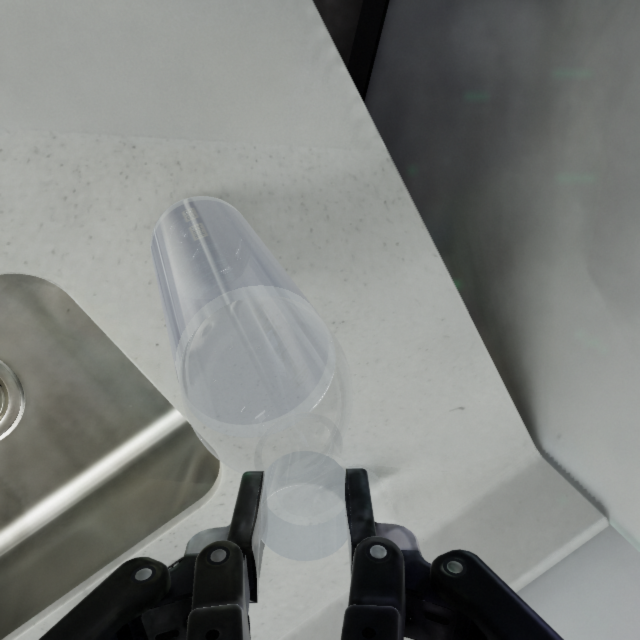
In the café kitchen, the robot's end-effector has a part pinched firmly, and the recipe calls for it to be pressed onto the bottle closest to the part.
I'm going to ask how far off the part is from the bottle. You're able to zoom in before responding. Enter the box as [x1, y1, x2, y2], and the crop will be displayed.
[190, 400, 380, 590]
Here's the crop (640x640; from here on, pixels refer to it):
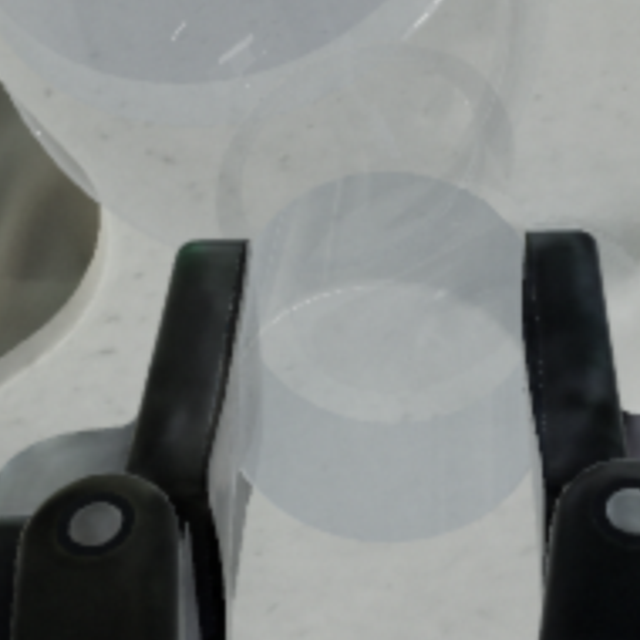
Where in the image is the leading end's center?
[390, 300]
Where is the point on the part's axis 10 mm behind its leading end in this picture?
[386, 364]
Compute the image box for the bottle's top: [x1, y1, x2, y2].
[218, 50, 517, 312]
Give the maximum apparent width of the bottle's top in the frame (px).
313
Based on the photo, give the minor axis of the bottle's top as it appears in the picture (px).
243
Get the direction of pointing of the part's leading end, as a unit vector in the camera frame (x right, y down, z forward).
[0.02, -0.35, 0.94]
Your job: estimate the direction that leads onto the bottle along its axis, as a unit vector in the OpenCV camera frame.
[-0.30, -0.40, 0.87]
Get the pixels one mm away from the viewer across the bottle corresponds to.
7.4
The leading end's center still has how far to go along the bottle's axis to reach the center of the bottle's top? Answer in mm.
17.0 mm
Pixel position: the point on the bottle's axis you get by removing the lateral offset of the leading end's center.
[417, 285]
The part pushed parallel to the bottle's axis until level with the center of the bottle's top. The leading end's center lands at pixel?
[344, 198]
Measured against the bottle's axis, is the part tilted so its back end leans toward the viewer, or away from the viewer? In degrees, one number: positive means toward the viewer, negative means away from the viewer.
10
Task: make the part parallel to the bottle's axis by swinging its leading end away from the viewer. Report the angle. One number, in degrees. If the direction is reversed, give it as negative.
-10
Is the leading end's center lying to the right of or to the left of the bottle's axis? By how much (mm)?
3.1 mm left
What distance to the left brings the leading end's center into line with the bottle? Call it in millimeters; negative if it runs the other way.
-3.1
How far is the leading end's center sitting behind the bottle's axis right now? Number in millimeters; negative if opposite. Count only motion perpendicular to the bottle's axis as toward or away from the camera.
0.2
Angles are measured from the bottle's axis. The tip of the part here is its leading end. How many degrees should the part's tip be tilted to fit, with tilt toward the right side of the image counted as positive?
-16°
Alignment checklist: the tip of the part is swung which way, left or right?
right
